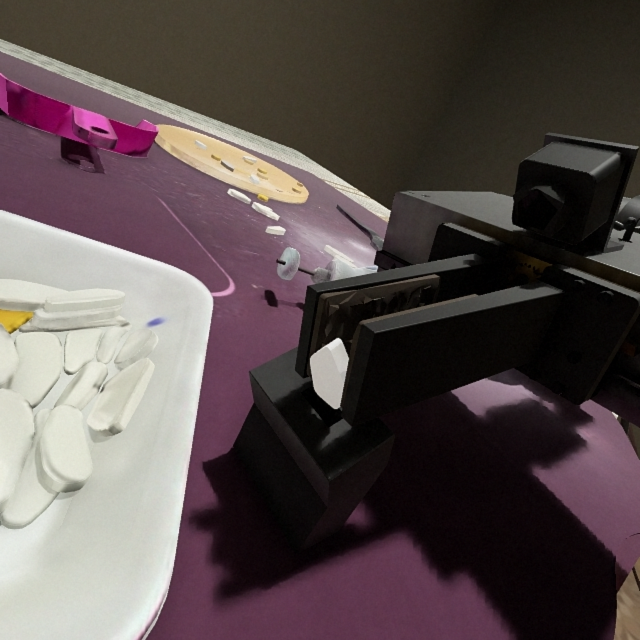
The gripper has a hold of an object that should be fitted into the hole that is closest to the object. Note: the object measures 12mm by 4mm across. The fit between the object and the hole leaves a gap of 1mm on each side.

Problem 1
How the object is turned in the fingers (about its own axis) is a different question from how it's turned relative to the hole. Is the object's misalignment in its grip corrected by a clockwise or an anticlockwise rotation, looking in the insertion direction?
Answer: Clockwise
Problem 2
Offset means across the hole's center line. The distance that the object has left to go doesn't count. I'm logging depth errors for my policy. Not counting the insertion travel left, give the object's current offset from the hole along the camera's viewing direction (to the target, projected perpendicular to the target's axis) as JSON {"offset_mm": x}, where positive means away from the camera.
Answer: {"offset_mm": -2}
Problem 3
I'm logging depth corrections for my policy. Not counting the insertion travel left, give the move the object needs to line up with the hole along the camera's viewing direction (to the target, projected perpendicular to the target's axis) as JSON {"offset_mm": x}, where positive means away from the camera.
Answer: {"offset_mm": 2}
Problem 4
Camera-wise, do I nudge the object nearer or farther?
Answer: farther
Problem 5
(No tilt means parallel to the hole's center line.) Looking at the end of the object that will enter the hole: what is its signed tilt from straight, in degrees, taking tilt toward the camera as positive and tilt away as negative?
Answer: 1.7°
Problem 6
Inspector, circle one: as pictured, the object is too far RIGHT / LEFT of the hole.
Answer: Right
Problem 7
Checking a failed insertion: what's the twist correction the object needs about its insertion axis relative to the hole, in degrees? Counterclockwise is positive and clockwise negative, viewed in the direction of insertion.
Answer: -9.9°
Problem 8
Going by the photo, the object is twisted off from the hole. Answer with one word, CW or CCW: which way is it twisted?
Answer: CCW
